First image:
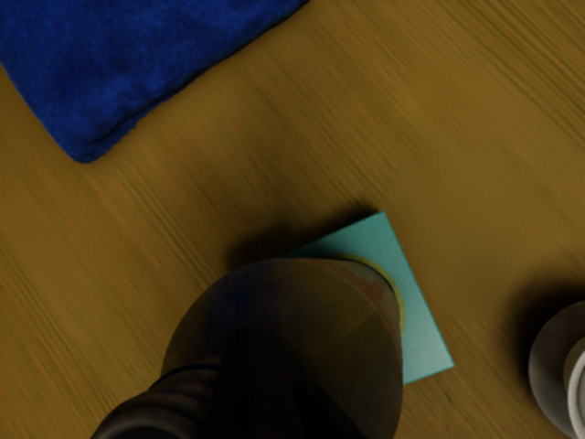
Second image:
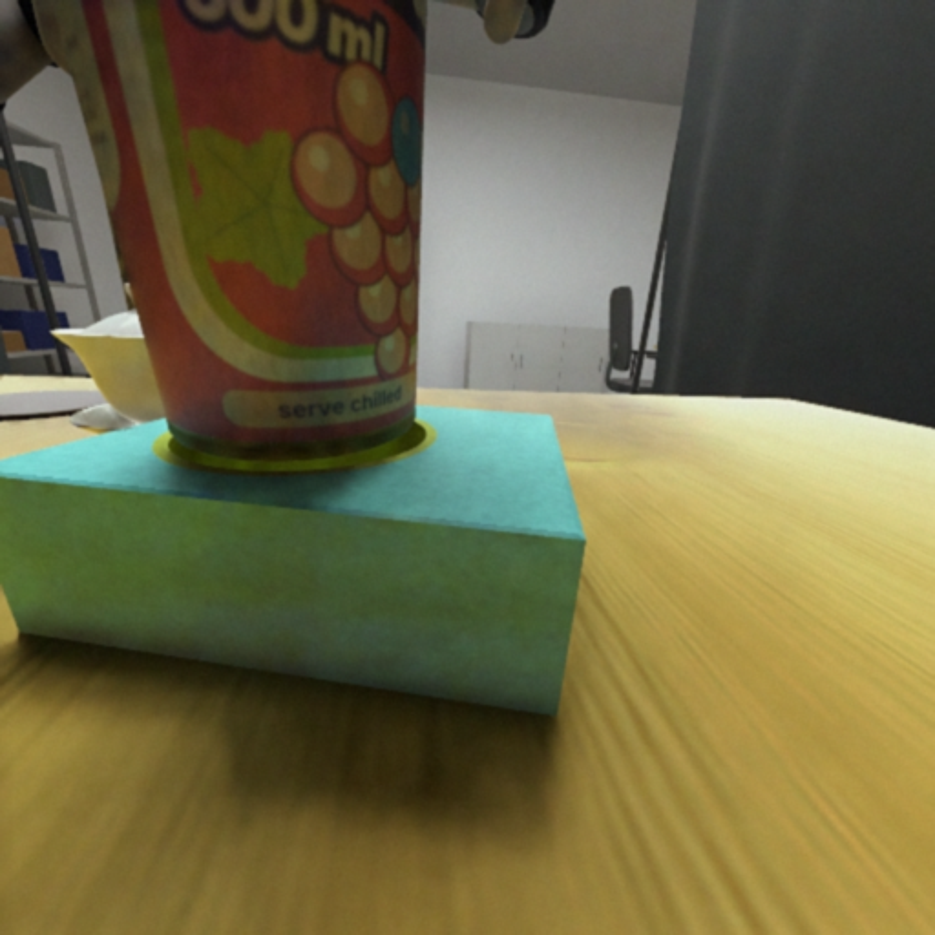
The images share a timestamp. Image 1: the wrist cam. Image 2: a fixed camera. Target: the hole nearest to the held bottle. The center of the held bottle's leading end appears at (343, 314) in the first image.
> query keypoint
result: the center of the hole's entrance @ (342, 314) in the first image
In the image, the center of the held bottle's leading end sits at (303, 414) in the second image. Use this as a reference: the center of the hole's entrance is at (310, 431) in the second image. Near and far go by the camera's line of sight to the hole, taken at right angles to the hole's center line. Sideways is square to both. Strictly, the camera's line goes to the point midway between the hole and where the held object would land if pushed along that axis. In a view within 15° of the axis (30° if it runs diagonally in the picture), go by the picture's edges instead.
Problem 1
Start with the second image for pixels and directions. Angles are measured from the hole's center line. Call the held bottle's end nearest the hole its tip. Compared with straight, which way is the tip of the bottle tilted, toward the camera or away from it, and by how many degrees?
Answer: Away from the camera, 7°

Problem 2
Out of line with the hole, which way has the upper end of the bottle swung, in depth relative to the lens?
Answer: Toward the lens

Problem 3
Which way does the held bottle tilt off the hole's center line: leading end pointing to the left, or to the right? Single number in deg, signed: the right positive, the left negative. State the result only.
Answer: 1
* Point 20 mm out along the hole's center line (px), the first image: (340, 322)
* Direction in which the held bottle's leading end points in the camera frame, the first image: [0.26, 0.10, 0.96]
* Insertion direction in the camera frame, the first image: [0.17, 0.01, 0.98]
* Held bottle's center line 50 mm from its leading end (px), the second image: (282, 215)
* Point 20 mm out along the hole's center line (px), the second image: (304, 362)
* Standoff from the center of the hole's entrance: 5.1 mm
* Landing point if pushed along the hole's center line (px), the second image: (305, 431)
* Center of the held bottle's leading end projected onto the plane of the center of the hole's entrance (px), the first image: (343, 312)

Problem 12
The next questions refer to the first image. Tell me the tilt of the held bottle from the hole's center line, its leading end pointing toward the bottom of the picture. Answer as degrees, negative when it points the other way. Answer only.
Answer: 5

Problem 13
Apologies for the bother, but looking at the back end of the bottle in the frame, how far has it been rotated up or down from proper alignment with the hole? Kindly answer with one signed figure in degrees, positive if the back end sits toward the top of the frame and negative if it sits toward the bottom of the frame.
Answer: +5°

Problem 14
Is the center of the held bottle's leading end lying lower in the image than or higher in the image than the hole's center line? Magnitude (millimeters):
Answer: Higher, 1.0 mm

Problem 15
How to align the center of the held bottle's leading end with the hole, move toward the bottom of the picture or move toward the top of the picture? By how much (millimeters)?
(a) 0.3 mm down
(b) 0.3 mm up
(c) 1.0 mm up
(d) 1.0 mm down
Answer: d
